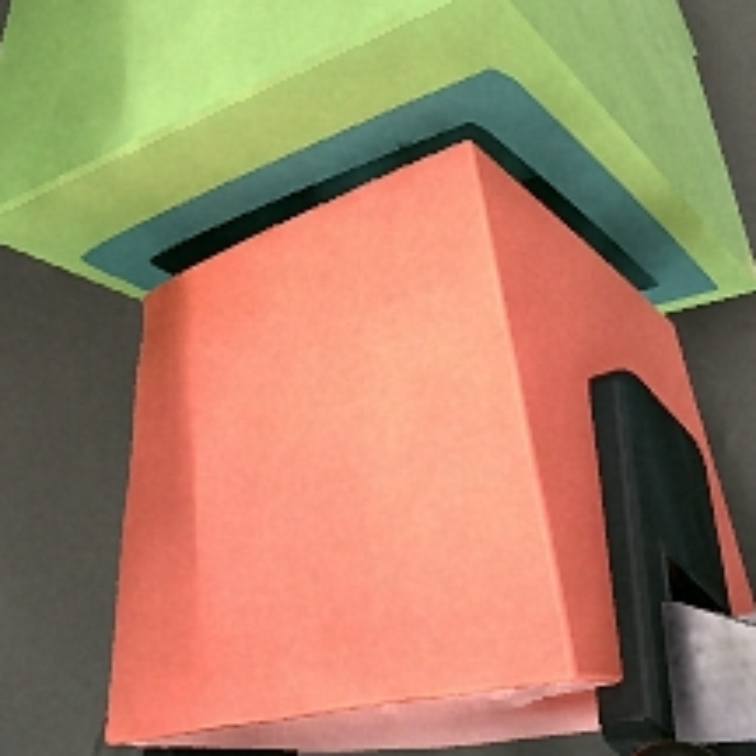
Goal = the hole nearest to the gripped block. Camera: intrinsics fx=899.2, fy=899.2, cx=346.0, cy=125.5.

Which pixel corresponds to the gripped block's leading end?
(409, 306)
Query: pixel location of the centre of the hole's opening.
(408, 271)
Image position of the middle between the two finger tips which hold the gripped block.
(420, 432)
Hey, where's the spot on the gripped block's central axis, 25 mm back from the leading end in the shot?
(421, 468)
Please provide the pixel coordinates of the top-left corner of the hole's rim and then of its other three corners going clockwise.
(125, 256), (477, 118), (663, 285), (366, 362)
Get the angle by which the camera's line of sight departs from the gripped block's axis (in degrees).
63
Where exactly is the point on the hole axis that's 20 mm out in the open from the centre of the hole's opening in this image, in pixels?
(415, 391)
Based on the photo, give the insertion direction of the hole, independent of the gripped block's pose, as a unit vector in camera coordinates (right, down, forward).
[-0.02, -0.83, 0.55]
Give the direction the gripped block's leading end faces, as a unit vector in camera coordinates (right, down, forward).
[-0.02, -0.79, 0.62]
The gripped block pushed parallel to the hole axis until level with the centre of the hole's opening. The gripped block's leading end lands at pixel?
(406, 261)
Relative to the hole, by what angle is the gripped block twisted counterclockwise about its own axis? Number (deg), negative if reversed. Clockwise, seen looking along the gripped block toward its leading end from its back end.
1
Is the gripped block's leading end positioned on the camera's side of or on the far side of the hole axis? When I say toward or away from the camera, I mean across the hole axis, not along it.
camera's side
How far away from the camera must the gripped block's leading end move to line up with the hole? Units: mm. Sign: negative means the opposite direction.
4.0
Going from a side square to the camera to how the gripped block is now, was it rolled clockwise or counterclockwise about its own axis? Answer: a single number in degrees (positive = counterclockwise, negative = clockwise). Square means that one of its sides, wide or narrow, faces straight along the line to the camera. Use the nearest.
32
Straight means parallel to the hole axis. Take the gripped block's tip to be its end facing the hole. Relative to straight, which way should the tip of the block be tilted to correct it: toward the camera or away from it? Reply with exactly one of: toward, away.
toward
